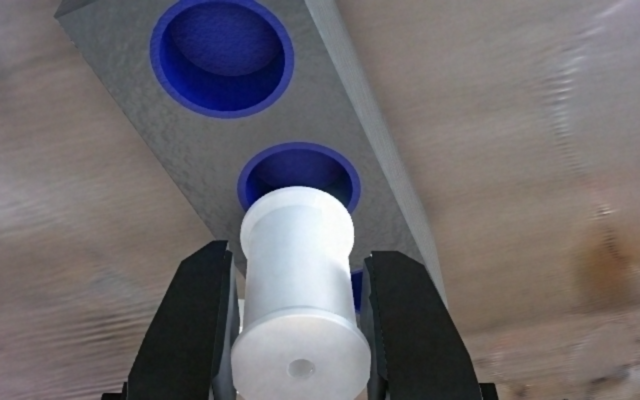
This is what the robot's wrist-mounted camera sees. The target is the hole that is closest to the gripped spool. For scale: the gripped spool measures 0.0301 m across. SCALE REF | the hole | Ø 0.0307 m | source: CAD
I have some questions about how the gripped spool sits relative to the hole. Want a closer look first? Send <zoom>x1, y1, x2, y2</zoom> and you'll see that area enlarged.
<zoom>100, 50, 450, 400</zoom>
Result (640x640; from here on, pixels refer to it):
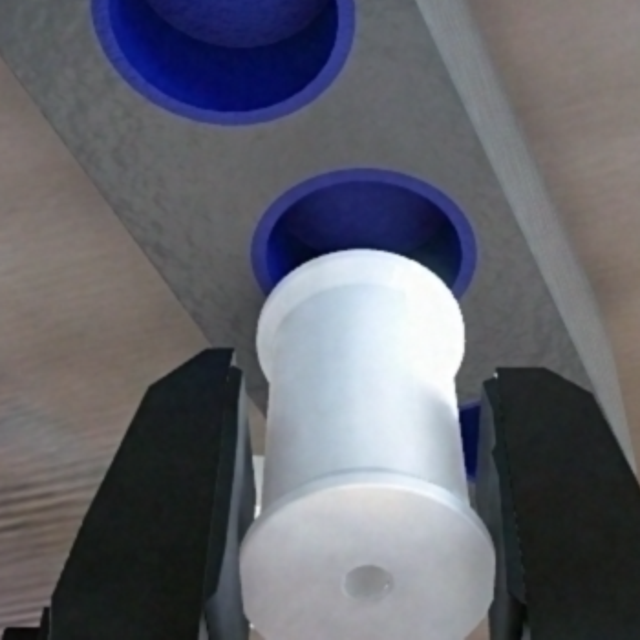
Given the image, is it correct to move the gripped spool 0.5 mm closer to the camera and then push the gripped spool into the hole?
Not yet. That move goes the wrong way. Swing the gripped spool's rear end 9° farther from the camera, pivoting on its leading end. Shift the gripped spool 0.5 mm farther from the camera. Then guide it straight in.
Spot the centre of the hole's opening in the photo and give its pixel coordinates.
[364, 258]
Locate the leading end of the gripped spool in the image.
[360, 336]
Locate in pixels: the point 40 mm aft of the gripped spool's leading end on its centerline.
[365, 528]
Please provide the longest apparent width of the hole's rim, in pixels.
196 px
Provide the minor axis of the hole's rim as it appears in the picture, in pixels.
148 px
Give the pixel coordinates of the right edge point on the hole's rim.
[461, 258]
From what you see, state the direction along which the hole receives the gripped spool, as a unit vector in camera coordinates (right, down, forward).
[-0.02, -0.66, 0.75]
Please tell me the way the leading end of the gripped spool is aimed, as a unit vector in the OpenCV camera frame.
[-0.04, -0.54, 0.84]
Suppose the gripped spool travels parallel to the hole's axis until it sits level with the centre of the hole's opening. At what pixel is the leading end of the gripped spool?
[361, 256]
